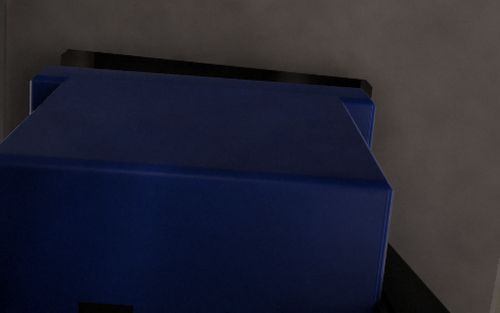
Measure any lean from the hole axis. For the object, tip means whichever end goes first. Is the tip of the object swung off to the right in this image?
No.
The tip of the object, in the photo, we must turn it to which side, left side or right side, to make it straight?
right
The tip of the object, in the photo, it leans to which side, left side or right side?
left
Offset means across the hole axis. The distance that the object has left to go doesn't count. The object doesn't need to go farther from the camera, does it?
Yes, it does.
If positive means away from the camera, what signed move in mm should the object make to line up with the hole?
+0.9 mm
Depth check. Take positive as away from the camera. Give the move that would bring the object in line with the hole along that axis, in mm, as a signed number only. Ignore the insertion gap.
+0.9
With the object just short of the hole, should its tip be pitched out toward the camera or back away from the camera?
Out toward the camera
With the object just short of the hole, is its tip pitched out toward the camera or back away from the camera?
Back away from the camera
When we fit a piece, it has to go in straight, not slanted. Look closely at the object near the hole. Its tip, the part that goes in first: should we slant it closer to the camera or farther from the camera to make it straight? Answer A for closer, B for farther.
A
